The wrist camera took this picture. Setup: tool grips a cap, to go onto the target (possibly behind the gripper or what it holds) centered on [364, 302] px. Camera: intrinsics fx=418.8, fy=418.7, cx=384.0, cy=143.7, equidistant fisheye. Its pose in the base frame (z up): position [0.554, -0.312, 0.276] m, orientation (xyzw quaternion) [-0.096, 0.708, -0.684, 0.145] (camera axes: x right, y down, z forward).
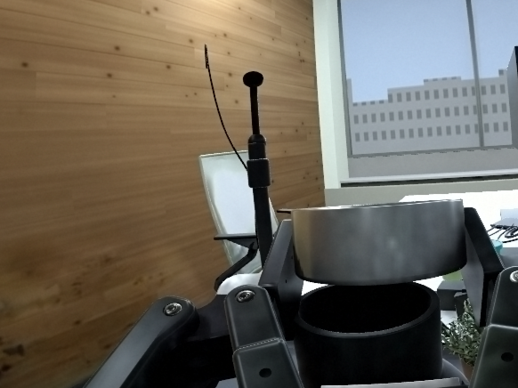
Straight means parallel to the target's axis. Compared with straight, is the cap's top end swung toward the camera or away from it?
The top end is swung away from the camera.

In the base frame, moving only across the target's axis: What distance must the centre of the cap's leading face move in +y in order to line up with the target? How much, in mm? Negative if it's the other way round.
7.8

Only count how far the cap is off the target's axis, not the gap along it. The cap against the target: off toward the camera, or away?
away

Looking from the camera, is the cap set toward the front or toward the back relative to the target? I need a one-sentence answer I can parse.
It is set toward the back.

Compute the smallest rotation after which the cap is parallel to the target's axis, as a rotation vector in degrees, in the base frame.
[-10, -3, 0]

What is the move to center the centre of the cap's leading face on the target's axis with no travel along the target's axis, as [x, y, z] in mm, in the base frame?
[3.8, 7.8, 0.0]

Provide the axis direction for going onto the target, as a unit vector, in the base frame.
[0.00, 0.00, -1.00]

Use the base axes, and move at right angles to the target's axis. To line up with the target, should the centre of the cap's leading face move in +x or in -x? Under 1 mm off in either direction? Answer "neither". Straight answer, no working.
+x

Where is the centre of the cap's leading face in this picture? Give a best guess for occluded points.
(381, 270)

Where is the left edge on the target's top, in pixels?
(289, 307)

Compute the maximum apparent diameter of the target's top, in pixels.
151 px

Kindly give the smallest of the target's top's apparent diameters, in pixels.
59 px

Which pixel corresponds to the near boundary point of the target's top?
(365, 337)

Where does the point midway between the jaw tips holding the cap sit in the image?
(379, 233)

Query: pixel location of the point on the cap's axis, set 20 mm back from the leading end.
(377, 210)

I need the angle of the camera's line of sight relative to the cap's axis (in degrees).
82°

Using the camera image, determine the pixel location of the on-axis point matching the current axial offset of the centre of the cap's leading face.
(361, 277)

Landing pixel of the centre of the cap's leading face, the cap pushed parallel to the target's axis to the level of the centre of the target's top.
(383, 294)

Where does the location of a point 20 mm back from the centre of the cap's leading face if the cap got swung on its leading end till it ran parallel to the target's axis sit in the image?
(376, 211)
